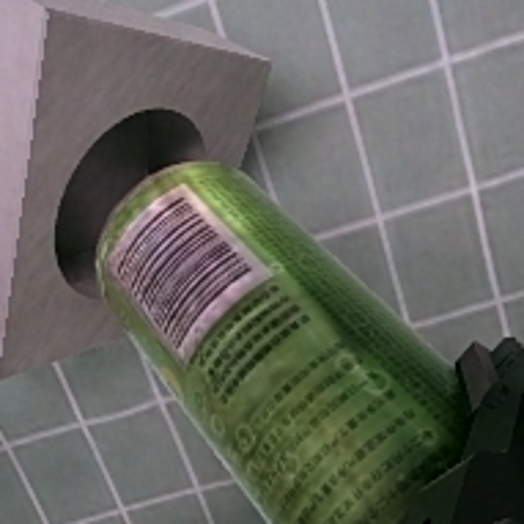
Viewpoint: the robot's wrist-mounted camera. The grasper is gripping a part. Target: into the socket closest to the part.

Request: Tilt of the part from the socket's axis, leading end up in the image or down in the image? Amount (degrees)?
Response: 12 degrees up

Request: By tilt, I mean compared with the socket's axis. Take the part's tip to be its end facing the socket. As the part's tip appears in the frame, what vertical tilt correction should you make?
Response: Tip tilted down

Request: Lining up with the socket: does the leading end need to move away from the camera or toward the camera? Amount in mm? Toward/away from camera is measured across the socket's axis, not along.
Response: 10.5 mm toward

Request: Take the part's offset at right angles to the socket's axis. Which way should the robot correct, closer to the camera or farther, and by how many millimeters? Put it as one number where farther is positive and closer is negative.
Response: -10.5 mm

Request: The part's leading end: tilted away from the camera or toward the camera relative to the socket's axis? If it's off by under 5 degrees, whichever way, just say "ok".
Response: Away

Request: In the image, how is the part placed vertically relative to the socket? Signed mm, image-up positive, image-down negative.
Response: -1.4 mm

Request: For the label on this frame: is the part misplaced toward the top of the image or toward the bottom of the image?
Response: Bottom
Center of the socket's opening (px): (139, 210)
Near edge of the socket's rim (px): (74, 169)
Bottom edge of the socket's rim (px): (87, 297)
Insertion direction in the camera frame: [-0.79, -0.53, 0.31]
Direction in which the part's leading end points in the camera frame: [-0.60, -0.66, 0.45]
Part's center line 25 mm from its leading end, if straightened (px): (238, 278)
